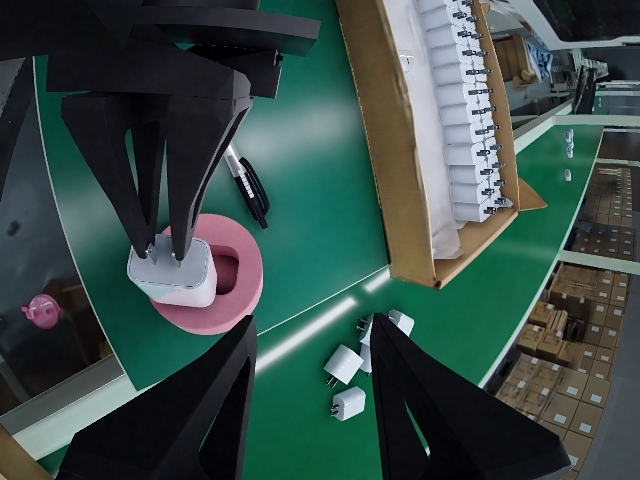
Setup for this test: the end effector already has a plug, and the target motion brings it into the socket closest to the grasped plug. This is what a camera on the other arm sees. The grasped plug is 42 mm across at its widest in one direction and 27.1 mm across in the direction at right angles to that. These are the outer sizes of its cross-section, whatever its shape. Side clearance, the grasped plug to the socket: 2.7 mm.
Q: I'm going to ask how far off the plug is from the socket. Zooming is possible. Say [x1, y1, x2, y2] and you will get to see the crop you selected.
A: [70, 170, 260, 360]
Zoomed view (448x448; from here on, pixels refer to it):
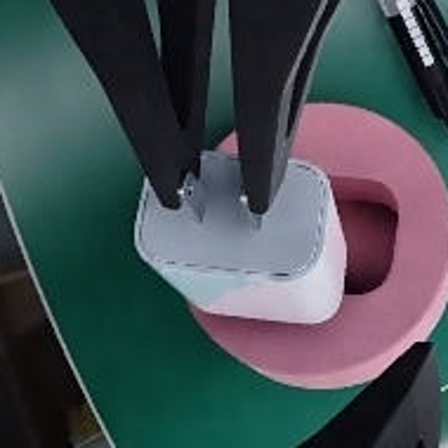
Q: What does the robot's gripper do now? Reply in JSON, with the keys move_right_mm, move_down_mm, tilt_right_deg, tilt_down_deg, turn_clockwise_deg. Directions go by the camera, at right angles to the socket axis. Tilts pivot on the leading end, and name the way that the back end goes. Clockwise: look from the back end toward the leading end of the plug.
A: {"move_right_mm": 9.3, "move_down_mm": -12.5, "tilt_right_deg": -4, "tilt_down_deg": -2, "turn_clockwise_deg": 2}
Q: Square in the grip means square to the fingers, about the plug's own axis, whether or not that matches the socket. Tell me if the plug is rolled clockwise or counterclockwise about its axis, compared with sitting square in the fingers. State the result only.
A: counterclockwise
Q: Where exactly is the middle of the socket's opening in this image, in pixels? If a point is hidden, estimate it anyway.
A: [308, 230]
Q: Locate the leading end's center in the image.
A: [266, 268]
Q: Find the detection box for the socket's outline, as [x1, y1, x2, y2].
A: [215, 166, 403, 298]
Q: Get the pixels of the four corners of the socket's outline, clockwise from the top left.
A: [238, 166], [403, 182], [388, 298], [215, 278]
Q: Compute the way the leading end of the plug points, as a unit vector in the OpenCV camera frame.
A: [-0.21, 0.39, 0.89]
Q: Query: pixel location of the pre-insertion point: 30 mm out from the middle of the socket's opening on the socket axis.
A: [284, 185]
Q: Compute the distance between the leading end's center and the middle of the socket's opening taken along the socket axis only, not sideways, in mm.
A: 3.5 mm
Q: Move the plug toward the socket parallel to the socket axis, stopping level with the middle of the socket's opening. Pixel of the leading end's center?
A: [269, 272]
